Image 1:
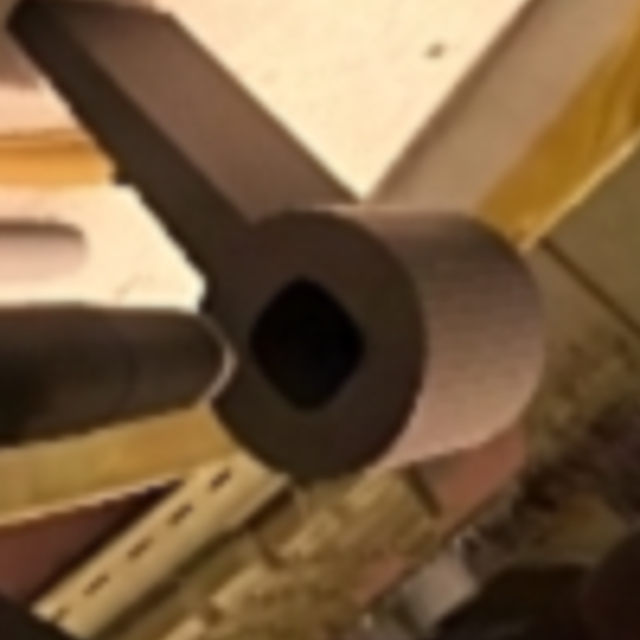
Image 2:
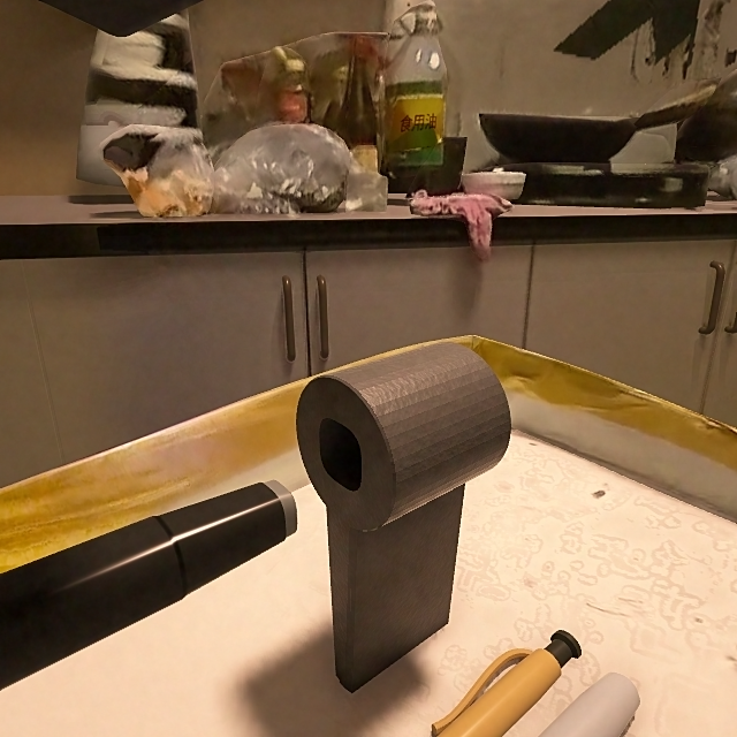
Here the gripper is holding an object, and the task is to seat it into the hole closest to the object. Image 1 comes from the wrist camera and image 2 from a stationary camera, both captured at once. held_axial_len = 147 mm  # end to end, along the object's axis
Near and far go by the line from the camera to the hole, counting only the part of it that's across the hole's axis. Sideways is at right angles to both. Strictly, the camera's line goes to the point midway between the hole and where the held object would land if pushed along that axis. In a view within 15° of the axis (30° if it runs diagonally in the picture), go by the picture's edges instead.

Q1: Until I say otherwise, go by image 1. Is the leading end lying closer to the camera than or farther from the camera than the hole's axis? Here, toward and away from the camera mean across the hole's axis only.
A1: Farther

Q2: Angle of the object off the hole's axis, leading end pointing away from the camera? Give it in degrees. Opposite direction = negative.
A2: 0.0
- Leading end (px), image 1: (198, 357)
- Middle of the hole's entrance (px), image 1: (305, 344)
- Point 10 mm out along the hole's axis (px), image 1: (268, 349)
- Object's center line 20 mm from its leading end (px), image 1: (108, 366)
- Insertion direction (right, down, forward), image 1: [0.58, 0.07, 0.81]
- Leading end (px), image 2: (285, 505)
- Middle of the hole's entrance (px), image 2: (339, 454)
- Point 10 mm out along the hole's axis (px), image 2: (304, 468)
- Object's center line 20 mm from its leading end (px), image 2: (196, 544)
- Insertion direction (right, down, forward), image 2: [0.77, -0.22, 0.60]
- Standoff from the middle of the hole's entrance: 18 mm
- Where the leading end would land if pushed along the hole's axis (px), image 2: (351, 476)
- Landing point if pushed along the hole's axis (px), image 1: (269, 347)
